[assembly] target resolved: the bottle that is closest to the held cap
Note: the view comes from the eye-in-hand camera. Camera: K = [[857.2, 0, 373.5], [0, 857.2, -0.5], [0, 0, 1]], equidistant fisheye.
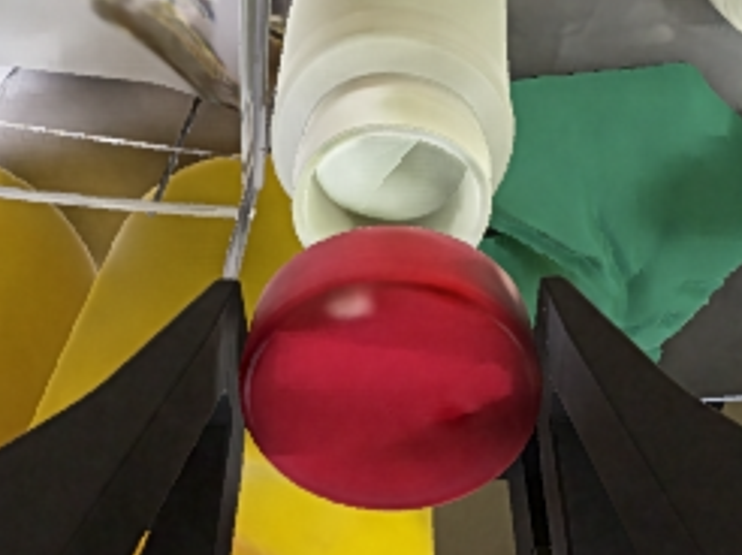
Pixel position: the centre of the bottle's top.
(391, 212)
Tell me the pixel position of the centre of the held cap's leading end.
(391, 349)
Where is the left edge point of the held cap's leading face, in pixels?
(250, 345)
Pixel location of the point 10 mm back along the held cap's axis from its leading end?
(390, 392)
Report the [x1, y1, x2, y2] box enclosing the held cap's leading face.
[250, 224, 531, 453]
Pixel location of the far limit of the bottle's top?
(391, 289)
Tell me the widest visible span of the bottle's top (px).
202
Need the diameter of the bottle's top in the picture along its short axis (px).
164
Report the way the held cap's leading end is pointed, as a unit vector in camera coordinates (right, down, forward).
[0.03, -0.18, 0.98]
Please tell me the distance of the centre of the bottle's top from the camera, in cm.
14.1 cm
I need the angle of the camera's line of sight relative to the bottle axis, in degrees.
35
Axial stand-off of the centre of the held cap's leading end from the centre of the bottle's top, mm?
29.9 mm
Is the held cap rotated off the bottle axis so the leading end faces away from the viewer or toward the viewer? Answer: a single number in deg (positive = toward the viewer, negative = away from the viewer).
-10
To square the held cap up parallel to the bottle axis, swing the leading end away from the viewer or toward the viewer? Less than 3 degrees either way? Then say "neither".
Toward
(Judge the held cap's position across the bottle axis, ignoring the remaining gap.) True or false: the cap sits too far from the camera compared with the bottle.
True
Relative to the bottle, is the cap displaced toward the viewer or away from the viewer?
Away from the viewer
